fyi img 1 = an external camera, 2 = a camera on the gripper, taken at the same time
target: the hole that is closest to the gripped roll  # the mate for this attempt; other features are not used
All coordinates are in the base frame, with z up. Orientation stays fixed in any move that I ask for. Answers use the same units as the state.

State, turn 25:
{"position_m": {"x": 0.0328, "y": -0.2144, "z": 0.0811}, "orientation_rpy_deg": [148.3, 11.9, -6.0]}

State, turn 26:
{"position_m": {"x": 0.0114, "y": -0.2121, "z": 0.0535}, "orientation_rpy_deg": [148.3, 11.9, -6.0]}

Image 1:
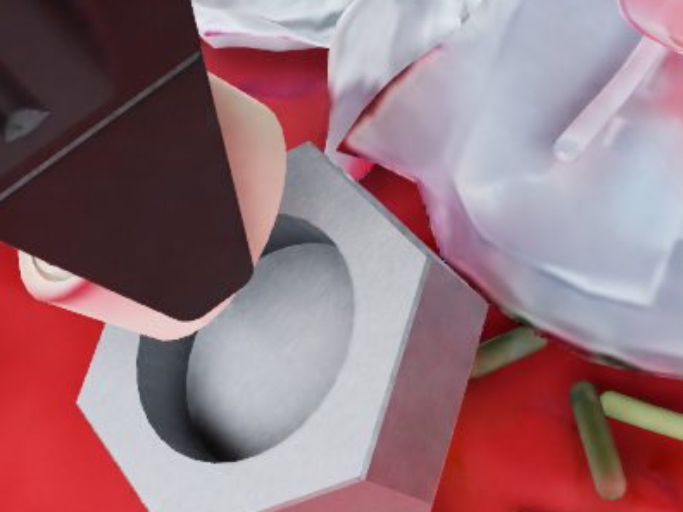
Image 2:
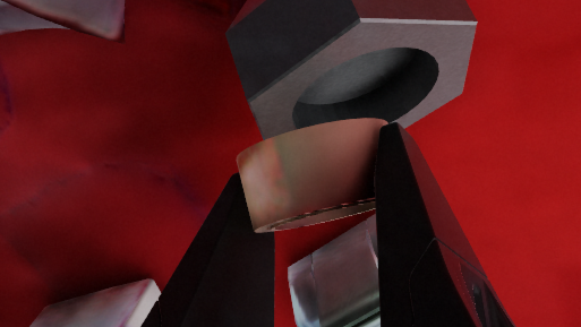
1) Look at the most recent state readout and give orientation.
[148.3, 11.9, -6.0]
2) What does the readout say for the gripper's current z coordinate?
0.0535
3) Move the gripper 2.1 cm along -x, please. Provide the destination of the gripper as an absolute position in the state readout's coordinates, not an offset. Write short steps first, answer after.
Now at {"x": 0.0114, "y": -0.2121, "z": 0.0535}
Move by {"x": -0.0210, "y": 0.0000, "z": 0.0000}
x: 0.0114 - 0.0210 = -0.0096
y: -0.2121 + 0.0000 = -0.2121
z: 0.0535 + 0.0000 = 0.0535
=> {"x": -0.0096, "y": -0.2121, "z": 0.0535}
